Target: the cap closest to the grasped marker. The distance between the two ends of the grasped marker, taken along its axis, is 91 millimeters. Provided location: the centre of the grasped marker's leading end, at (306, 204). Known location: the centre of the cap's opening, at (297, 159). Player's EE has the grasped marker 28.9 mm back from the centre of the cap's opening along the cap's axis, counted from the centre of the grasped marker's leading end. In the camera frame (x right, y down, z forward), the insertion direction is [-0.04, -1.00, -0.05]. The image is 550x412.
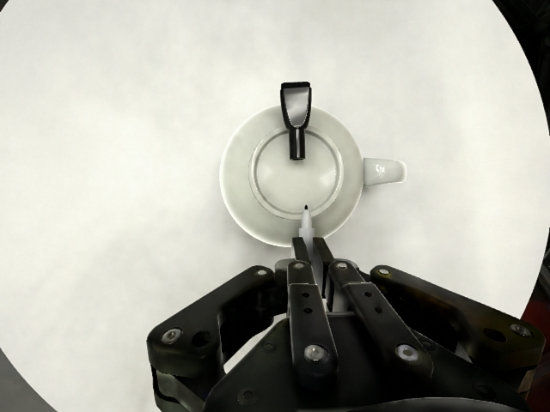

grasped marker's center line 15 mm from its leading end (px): (306, 226)
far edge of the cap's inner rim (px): (297, 160)
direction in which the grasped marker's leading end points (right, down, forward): [0.00, -1.00, 0.10]
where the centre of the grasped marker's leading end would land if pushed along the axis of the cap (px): (304, 160)
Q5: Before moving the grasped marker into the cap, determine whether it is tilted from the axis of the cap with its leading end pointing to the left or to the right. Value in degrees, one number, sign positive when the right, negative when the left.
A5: 0.9
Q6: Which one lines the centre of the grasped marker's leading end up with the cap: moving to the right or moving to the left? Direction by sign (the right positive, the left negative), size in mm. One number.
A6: -5
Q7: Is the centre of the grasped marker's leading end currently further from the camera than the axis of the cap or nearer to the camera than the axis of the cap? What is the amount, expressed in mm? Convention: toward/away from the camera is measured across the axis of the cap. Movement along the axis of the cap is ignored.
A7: Hard to tell from this view: probably between 3 mm nearer and 18 mm further. I'd look again from closer, or from another side.
